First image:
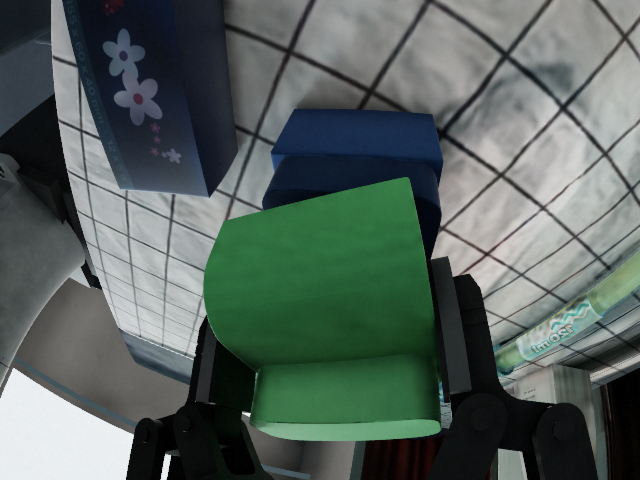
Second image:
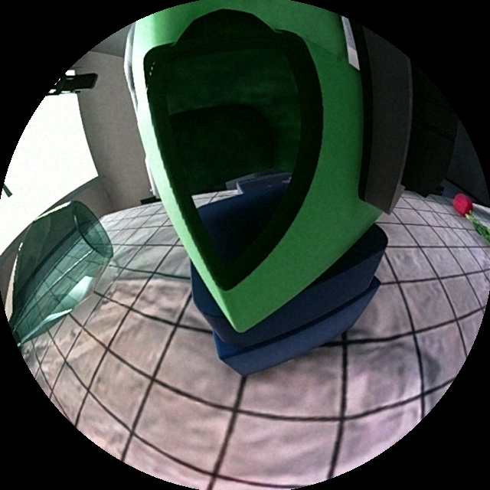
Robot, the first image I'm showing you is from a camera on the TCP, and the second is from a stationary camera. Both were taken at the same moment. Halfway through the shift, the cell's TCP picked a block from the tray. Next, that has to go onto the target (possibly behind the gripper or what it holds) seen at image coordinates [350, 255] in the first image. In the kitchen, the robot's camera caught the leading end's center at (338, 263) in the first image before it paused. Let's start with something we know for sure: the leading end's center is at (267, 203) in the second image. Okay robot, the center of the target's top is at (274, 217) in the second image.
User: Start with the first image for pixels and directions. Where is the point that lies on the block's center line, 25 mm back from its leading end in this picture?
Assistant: (334, 323)
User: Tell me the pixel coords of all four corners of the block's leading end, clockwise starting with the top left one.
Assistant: (222, 220), (408, 175), (432, 297), (294, 317)
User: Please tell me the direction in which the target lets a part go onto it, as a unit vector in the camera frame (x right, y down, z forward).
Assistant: [0.17, -0.73, 0.66]
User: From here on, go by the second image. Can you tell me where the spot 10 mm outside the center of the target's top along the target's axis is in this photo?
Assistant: (271, 190)
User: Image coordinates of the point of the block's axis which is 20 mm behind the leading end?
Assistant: (264, 145)
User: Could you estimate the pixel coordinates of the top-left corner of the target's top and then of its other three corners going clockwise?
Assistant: (188, 208), (300, 179), (399, 239), (193, 328)
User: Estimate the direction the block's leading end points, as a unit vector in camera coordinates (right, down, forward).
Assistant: [0.10, 0.73, 0.67]
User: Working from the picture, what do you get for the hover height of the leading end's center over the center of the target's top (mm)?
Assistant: 4
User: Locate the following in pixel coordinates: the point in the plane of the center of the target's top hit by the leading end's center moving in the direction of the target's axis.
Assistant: (268, 213)
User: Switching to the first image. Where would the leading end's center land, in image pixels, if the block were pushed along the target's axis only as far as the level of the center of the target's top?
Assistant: (339, 255)
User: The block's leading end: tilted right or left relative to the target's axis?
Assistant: Left
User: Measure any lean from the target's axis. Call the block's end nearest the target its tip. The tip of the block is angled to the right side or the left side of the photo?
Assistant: It is angled to the left side.
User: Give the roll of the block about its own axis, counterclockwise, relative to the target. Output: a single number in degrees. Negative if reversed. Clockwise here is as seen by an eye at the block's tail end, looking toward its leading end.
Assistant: 16.5
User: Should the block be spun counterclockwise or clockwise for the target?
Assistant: Clockwise
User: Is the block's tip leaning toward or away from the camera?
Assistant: It's leaning away from the camera.
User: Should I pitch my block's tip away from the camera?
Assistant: No.
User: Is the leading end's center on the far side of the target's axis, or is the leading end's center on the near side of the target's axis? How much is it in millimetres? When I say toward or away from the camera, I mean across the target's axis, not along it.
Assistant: 1 mm to the far side
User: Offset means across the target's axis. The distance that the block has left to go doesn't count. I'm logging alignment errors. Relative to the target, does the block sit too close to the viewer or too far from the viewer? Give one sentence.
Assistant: It sits too far from the viewer.
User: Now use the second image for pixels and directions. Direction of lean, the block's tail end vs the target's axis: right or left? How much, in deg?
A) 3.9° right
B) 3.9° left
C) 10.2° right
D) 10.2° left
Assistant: A
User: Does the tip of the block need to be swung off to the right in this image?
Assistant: Yes.
